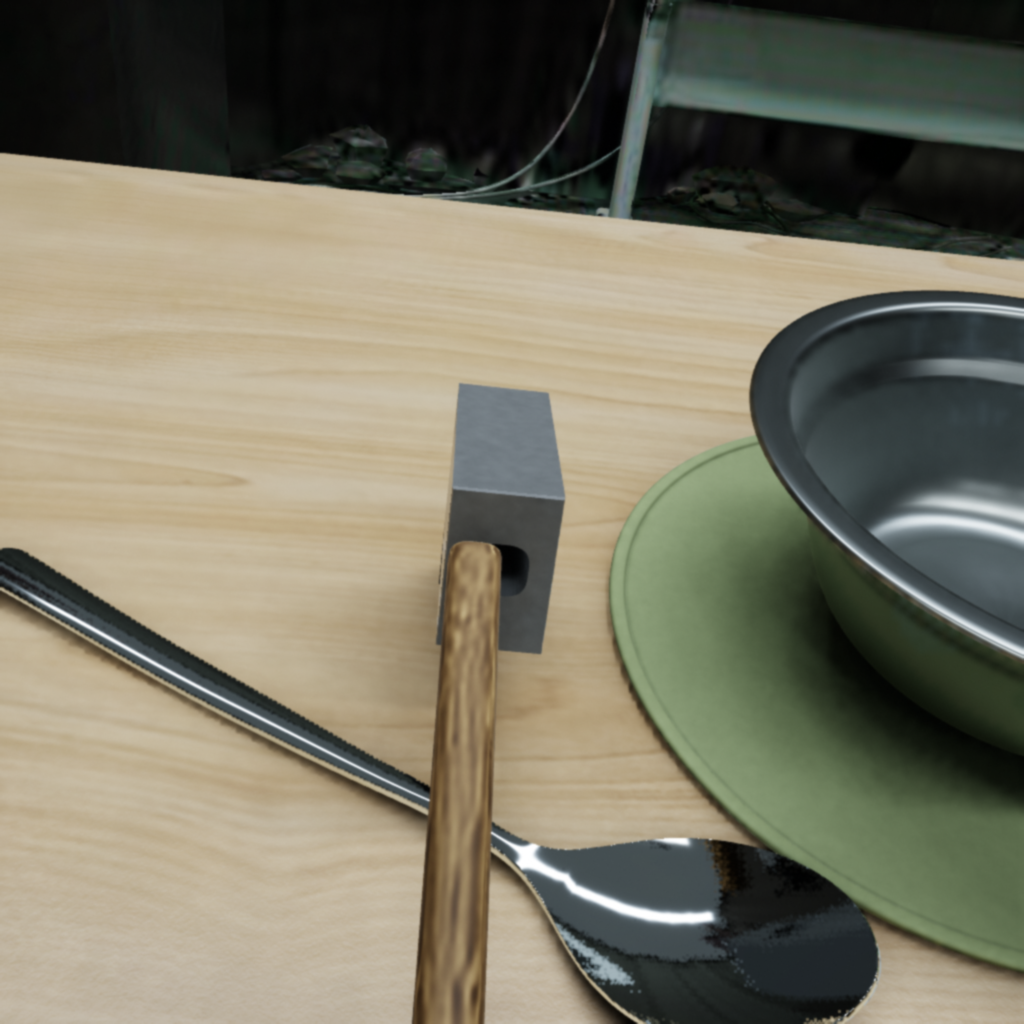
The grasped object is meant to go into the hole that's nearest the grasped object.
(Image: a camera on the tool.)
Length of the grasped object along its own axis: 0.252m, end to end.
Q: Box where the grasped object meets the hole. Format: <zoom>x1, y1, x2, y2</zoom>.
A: <zoom>320, 320, 740, 740</zoom>
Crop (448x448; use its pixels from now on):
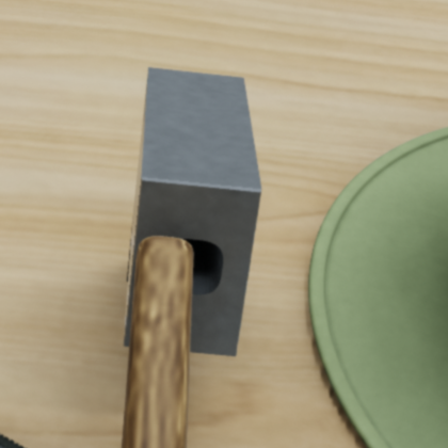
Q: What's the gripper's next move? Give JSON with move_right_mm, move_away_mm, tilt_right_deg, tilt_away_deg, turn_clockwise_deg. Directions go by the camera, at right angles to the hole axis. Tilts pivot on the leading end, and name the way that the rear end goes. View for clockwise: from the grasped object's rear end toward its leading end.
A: {"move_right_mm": 3.8, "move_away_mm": 14.7, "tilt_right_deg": 2, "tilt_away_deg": -16, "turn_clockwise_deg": 0}
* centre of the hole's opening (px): [191, 267]
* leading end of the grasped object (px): [164, 254]
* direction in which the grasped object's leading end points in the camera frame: [0.01, -0.65, 0.76]
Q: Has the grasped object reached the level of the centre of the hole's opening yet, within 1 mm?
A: no
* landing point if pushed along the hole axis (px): [166, 179]
